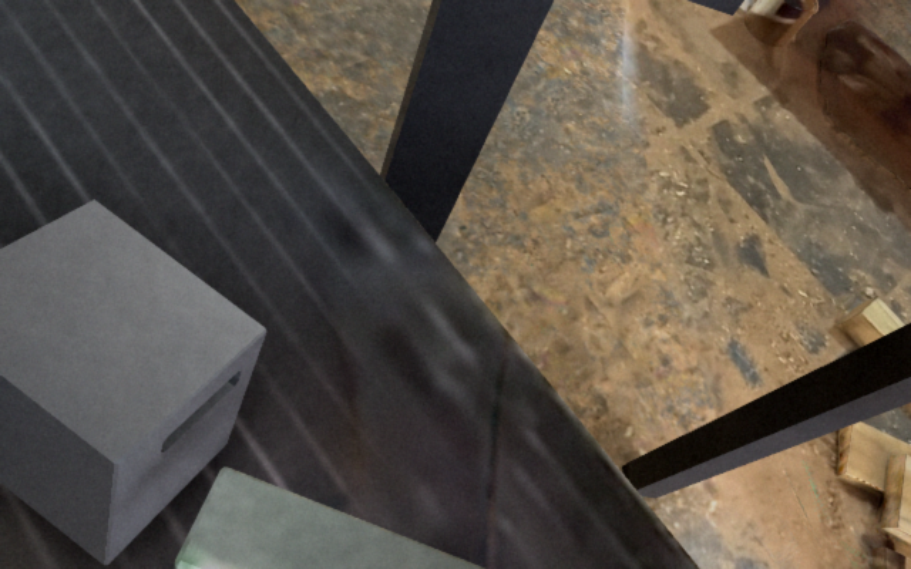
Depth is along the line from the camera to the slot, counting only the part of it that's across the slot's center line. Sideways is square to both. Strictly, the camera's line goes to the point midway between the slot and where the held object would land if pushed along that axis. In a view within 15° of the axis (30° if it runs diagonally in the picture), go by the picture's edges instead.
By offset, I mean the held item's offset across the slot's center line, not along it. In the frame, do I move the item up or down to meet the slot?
up
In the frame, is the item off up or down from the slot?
down
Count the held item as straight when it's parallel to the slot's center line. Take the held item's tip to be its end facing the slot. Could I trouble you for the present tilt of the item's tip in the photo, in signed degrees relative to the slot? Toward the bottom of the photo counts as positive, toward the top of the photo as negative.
+15°
